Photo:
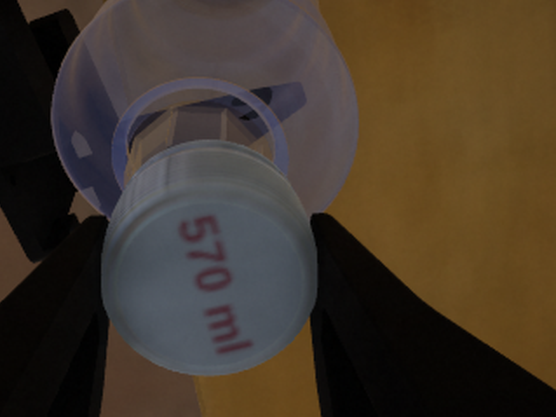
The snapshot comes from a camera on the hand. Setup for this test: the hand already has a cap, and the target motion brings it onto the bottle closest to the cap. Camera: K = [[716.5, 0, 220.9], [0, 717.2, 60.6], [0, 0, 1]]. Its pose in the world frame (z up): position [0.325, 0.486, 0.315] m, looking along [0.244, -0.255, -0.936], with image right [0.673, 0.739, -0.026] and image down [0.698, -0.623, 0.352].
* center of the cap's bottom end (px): (208,225)
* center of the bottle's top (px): (193,203)
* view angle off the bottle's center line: 32°
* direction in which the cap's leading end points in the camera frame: [-0.03, -0.27, 0.96]
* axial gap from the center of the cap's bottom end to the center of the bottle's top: 9.9 mm
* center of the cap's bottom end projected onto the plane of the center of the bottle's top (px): (210,194)
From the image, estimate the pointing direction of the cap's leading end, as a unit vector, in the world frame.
[0.03, -0.10, -0.99]
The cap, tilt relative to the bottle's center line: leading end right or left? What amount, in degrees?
left, 3°
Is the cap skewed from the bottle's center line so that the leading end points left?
yes
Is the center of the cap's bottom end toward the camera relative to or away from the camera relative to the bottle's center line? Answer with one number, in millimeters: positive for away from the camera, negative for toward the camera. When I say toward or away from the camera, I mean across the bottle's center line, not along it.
-2.1
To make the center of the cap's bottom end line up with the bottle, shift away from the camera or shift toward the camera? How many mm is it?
away, 2.1 mm
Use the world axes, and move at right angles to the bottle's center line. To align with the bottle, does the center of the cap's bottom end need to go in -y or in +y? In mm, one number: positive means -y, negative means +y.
3.6
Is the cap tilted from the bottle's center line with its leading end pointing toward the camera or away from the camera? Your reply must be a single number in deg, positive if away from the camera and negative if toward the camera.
5
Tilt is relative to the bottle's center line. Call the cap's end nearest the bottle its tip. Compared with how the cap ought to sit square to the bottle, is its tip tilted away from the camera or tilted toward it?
Away from the camera
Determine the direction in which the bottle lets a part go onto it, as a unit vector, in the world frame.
[0.00, 0.00, -1.00]
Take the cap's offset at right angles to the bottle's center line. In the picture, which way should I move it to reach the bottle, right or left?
left
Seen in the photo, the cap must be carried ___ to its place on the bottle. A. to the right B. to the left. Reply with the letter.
B
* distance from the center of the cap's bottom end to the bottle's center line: 3.7 mm
